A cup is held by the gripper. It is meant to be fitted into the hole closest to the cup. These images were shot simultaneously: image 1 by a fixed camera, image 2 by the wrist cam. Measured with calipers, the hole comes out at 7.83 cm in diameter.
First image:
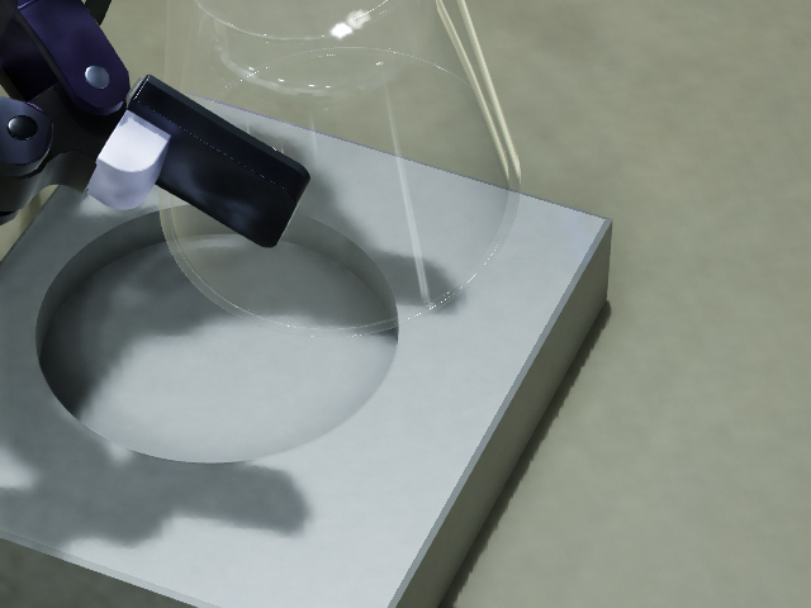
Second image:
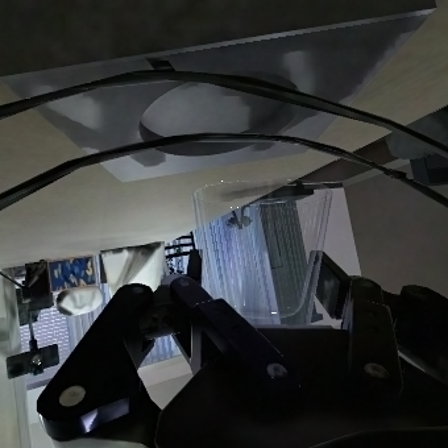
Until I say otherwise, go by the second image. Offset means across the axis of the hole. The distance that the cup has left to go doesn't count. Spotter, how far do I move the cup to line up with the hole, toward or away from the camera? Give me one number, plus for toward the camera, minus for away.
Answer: +24.0 mm
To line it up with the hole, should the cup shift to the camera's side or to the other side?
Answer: the camera's side
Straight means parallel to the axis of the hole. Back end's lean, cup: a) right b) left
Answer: b
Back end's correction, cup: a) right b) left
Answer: a
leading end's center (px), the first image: (339, 188)
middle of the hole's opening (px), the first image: (217, 326)
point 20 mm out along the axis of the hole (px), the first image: (213, 261)
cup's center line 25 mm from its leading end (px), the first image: (328, 115)
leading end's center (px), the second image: (259, 196)
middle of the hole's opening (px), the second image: (219, 124)
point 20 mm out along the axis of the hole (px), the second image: (226, 163)
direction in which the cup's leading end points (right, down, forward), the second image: [0.02, -1.00, 0.07]
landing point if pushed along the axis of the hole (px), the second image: (248, 137)
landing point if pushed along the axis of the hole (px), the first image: (341, 303)
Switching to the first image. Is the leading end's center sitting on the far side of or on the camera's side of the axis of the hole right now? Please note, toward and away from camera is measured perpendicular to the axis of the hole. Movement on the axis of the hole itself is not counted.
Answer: far side
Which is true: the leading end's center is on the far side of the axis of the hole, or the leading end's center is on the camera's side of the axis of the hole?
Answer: far side
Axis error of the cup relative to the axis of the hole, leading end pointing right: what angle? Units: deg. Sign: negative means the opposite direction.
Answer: +5
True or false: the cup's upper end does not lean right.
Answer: true
